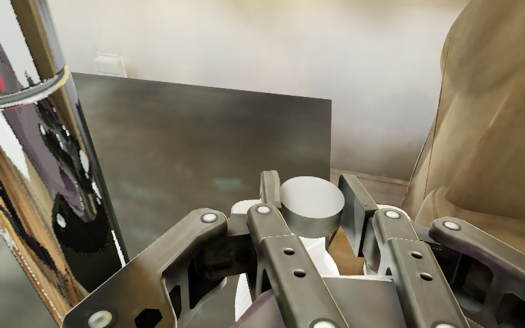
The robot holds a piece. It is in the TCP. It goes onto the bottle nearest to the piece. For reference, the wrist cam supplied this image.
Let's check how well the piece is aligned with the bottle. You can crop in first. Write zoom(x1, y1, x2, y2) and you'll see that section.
zoom(240, 140, 370, 270)
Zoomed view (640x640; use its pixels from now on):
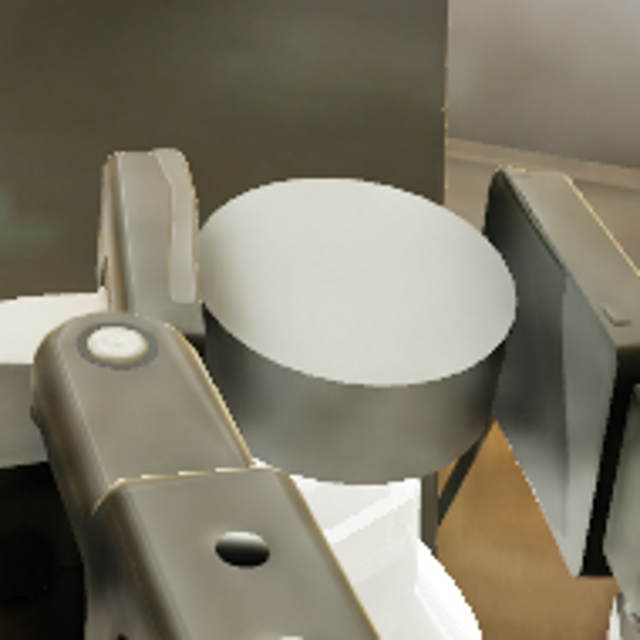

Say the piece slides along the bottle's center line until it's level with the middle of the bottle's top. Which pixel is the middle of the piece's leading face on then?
[332, 388]

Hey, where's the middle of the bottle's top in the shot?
[292, 437]

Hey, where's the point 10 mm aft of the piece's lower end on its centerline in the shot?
[349, 290]

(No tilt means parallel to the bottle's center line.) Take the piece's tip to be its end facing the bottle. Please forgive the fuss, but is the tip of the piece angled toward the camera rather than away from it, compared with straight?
Yes

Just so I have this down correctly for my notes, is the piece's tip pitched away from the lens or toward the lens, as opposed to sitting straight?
Toward

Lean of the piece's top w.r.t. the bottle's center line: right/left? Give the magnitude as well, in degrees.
Right, 1°

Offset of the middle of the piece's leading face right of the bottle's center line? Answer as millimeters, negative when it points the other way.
+3.0

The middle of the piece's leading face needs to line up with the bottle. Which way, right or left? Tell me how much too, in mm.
Left, 3.0 mm

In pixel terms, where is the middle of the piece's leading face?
[335, 371]

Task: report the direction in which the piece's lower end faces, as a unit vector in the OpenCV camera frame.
[-0.06, 0.83, 0.56]

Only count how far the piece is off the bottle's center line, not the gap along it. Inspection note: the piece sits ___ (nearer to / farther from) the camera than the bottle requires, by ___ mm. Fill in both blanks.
Farther from, 7.0 mm

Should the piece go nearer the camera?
Yes
